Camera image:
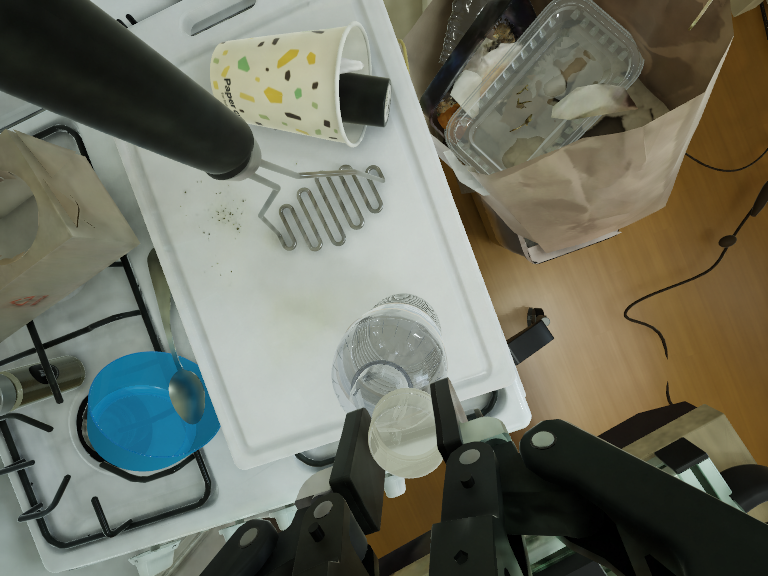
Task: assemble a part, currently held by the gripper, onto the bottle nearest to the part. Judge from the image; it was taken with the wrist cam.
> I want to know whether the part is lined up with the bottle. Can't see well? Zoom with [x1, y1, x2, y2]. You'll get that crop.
[290, 310, 490, 510]
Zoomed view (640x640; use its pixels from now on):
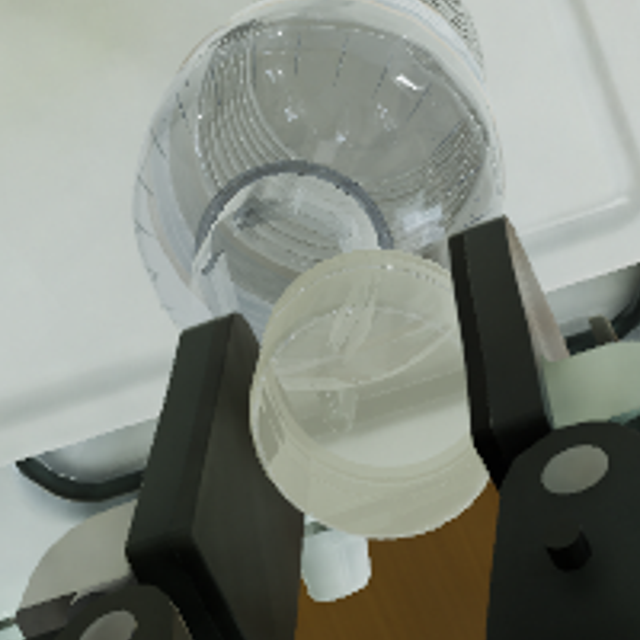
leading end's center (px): (380, 364)
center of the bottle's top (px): (283, 287)
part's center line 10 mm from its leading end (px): (376, 409)
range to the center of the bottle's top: 16.9 cm
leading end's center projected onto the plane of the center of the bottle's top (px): (387, 301)
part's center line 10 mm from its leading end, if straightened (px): (376, 403)
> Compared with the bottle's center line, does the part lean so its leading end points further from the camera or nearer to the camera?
nearer
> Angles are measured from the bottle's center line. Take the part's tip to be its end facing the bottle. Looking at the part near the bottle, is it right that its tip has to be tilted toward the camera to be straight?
No
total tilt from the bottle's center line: 4°
